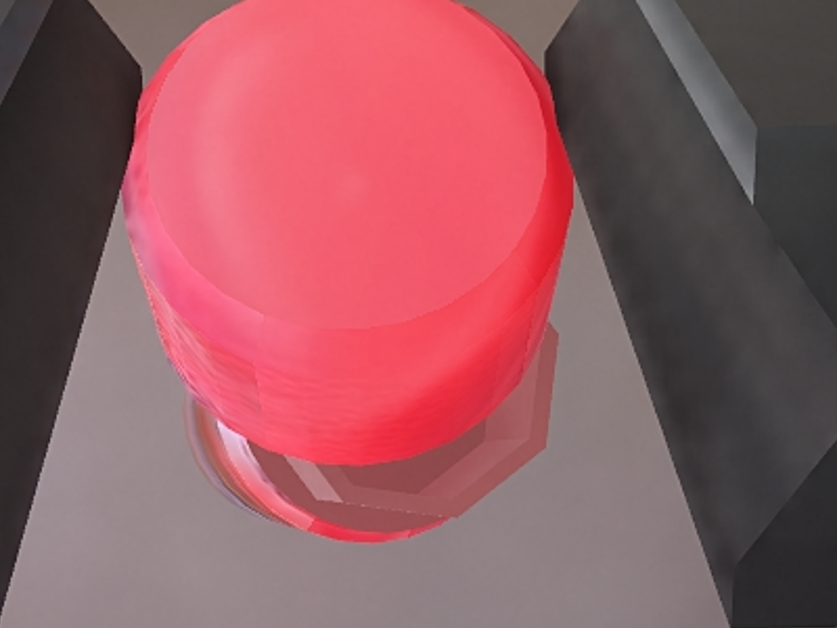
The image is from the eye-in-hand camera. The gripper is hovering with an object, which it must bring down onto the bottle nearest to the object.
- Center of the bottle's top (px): (417, 371)
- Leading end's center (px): (350, 274)
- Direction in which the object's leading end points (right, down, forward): [0.04, 0.45, 0.89]
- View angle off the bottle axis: 10.6°
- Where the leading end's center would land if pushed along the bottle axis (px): (324, 293)
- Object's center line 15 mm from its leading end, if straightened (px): (383, 249)
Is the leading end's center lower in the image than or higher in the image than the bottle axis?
Higher
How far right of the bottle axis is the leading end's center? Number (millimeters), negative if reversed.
-7.4
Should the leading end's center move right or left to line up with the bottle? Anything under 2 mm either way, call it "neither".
Right
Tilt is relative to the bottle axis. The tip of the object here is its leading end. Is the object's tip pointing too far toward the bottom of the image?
Yes
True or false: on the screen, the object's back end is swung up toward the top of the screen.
True
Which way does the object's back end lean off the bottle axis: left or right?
Left
